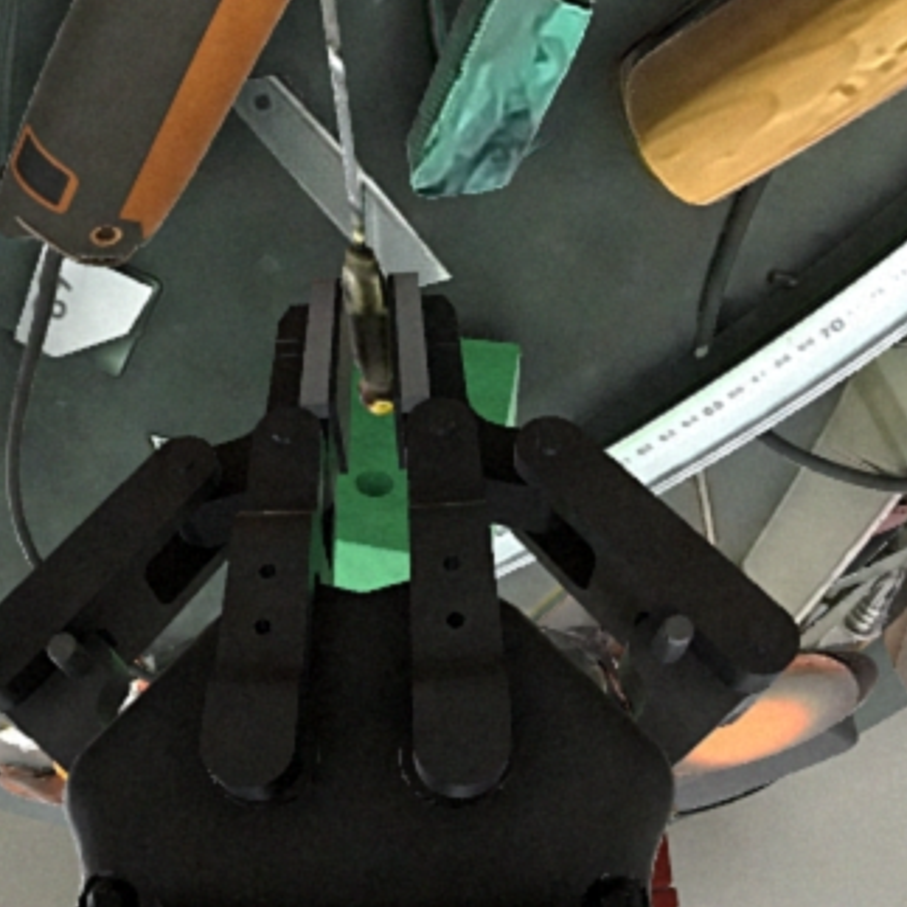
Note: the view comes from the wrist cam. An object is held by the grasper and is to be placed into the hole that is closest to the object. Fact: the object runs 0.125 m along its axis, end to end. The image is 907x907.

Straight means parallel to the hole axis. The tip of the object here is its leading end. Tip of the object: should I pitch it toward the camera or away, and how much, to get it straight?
Toward, 4°
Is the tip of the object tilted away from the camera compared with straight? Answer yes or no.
yes
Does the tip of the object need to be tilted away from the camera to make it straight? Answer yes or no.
no
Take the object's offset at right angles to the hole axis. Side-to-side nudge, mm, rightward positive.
-3.5 mm
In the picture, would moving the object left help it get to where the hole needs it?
Yes
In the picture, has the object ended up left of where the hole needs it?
No
